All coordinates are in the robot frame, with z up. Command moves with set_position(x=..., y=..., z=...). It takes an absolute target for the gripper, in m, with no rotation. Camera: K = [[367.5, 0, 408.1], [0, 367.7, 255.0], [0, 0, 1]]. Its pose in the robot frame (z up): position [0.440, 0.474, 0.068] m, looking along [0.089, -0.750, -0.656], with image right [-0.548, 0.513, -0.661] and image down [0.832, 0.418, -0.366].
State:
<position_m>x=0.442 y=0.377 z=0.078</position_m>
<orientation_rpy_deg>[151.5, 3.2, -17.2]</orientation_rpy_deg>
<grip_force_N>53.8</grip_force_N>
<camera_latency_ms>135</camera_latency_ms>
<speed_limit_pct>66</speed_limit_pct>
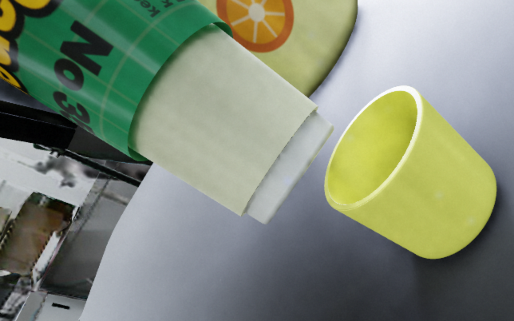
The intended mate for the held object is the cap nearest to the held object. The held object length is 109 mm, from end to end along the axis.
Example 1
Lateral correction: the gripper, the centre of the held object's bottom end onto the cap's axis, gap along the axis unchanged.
set_position(x=0.429, y=0.379, z=0.078)
